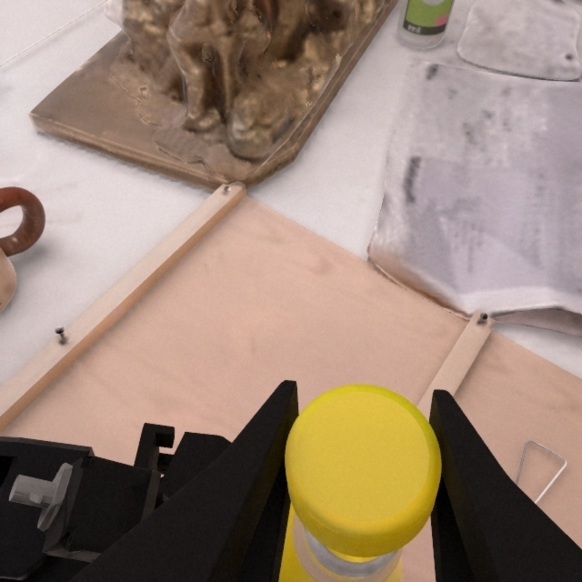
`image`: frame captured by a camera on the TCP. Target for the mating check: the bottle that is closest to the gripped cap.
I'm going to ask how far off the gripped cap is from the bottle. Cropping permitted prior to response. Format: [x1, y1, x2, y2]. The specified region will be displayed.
[150, 292, 440, 582]
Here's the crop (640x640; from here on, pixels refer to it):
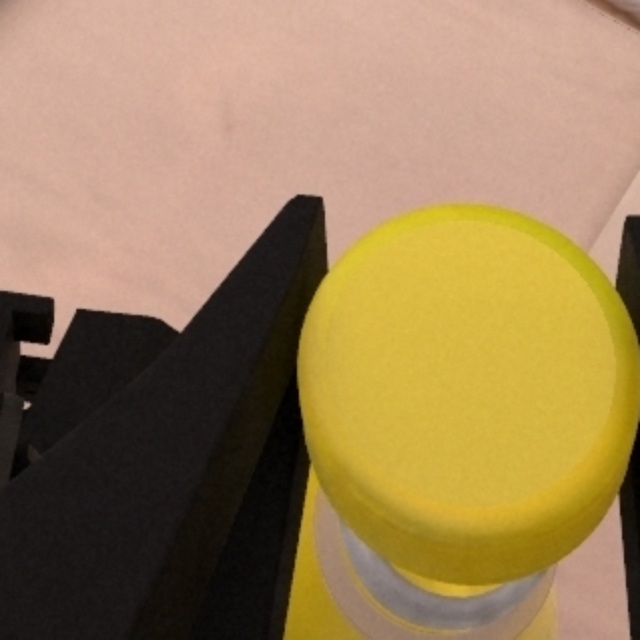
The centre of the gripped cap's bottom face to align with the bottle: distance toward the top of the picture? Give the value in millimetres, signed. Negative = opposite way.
-0.3
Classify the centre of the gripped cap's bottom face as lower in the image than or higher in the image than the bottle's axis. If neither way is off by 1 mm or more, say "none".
none
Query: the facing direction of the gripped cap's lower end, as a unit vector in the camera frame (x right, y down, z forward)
[0.09, 0.56, 0.83]
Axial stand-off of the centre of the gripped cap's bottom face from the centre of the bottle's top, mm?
Can't tell exactly when looking along the axis: about 21 to 38 mm. A side view would settle it.
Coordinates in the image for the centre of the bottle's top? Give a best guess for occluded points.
[451, 497]
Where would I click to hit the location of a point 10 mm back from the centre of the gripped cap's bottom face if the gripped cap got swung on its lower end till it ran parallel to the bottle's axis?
[479, 381]
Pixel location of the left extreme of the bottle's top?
[346, 497]
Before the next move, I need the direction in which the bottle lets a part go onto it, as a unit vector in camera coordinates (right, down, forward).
[-0.03, 0.56, 0.83]
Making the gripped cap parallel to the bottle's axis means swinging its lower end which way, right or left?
left
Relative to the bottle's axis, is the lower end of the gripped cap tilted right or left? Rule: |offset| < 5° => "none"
right
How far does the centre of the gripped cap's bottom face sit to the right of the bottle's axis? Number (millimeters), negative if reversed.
-3.2
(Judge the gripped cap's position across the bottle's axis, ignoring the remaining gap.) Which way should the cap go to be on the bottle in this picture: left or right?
right
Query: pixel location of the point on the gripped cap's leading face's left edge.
[305, 416]
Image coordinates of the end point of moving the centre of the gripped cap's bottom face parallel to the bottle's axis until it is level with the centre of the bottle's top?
[425, 494]
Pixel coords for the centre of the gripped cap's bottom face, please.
[464, 412]
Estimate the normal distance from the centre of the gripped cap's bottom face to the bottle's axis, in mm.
3.2
